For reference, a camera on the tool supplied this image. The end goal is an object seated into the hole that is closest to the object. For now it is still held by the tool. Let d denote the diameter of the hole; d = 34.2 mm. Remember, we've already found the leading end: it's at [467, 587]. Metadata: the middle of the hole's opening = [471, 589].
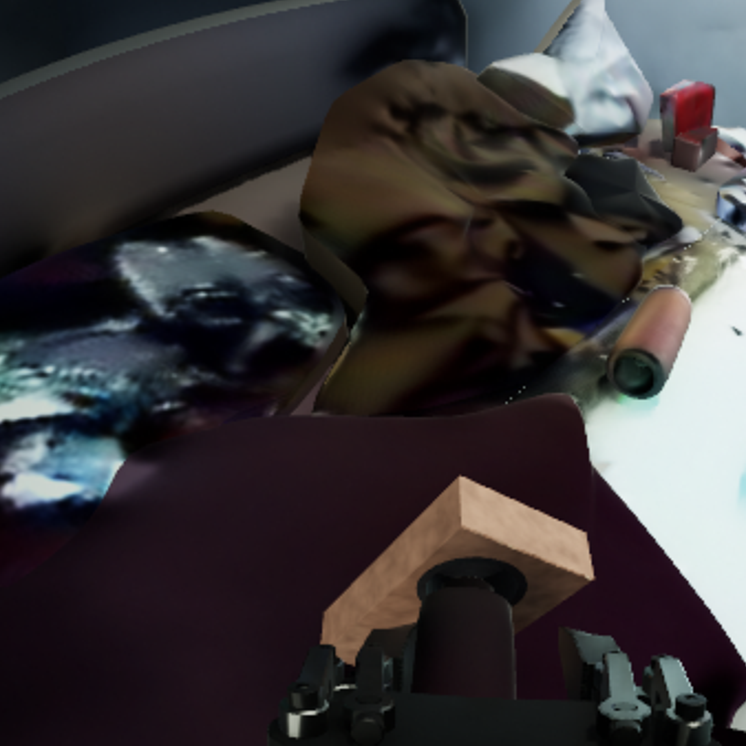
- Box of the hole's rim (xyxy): [426, 563, 517, 613]
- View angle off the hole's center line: 56.6°
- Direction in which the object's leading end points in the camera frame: [0.05, -0.75, 0.65]
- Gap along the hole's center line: 3.0 mm
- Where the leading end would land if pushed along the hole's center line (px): [466, 580]
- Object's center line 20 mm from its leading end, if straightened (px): [469, 635]
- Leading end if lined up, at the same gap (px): [472, 596]
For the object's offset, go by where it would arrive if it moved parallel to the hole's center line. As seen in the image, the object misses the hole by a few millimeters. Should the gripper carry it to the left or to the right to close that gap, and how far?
To the right, 1.7 mm
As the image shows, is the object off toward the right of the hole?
No
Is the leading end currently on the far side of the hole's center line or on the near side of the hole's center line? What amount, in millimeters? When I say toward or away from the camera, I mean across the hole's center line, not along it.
6.0 mm to the near side
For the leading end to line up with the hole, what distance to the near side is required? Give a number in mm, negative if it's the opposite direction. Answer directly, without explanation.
-6.0
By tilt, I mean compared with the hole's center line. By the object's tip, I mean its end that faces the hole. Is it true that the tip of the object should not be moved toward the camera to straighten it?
Yes
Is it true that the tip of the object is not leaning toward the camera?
No
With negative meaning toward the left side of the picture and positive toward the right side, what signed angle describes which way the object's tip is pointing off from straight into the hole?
+4.5°
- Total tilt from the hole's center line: 5.6°
